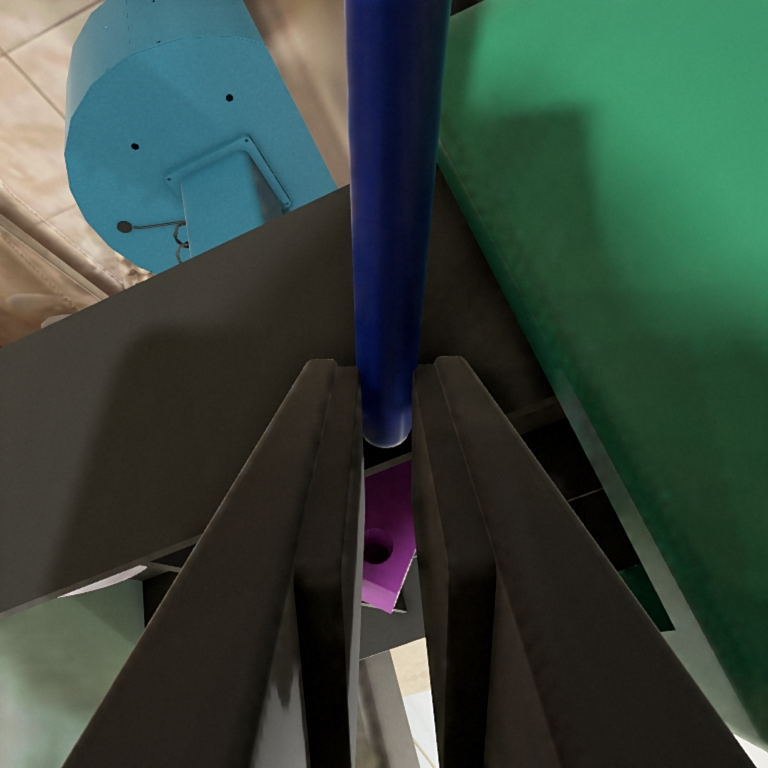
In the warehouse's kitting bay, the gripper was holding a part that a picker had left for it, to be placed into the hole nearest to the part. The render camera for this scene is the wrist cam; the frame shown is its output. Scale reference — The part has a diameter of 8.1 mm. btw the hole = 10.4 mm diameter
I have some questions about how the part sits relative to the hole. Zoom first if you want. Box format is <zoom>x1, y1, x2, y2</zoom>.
<zoom>150, 300, 540, 690</zoom>
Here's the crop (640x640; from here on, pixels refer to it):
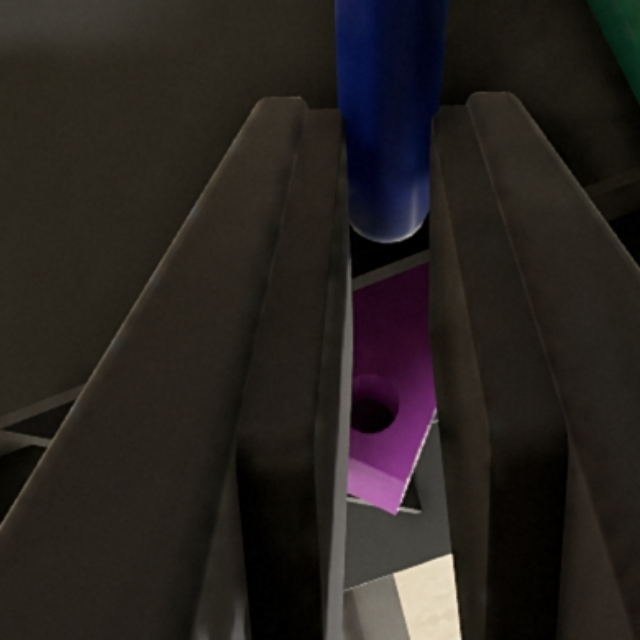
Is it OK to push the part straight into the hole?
Not yet. Swing the part's rear end 9.7 degrees down in the image, pivoting on its leading end. Shift the part 4.2 mm up in the image. Then guide it straight in.
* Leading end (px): [385, 216]
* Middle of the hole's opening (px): [369, 403]
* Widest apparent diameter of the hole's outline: 60 px
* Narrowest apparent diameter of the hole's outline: 59 px
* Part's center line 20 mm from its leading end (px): [390, 64]
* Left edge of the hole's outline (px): [339, 403]
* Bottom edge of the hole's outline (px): [369, 434]
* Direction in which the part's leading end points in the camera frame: [-0.02, 0.66, 0.75]
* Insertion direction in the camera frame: [-0.04, 0.52, 0.85]
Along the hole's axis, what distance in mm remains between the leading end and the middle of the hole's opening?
Hard to tell when looking along the axis: about 78 to 95 mm. A look from the side would help.
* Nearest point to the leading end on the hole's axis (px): [391, 178]
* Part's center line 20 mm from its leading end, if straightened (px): [396, 98]
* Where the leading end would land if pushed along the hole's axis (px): [366, 427]
